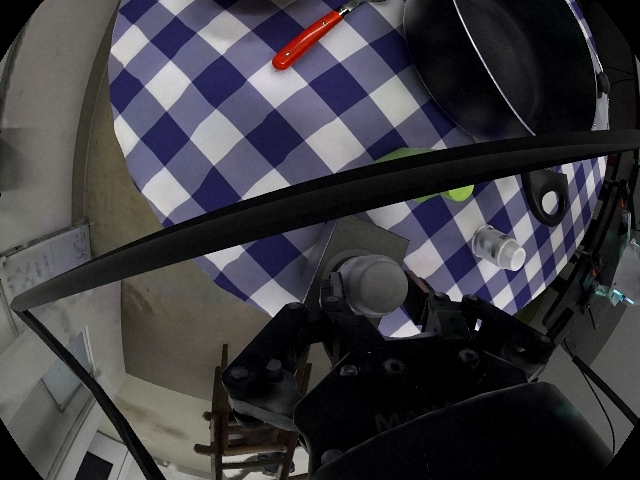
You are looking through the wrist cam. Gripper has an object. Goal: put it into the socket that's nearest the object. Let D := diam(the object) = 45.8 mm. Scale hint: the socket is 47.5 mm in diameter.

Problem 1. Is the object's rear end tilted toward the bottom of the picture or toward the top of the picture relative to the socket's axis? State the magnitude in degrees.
Up, 1°

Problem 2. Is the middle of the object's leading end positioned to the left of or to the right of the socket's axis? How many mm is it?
Right, 2 mm

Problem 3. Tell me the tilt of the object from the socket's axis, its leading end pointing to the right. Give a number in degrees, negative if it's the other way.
+5

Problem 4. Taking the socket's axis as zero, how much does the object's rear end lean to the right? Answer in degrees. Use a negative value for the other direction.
-5

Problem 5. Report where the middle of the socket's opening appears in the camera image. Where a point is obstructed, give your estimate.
[356, 283]

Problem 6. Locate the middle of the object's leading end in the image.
[362, 284]

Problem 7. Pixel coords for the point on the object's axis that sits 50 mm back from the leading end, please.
[376, 286]

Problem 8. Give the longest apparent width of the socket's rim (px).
55 px

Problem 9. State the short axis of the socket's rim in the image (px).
53 px

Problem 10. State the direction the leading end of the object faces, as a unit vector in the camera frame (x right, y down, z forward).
[0.00, 0.15, 0.99]

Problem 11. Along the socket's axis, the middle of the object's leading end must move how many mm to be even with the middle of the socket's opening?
Hard to tell from nearly end-on: roughly 0 to 17 mm. A side view would settle it.

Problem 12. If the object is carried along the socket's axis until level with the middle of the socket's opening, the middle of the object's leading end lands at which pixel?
[358, 283]
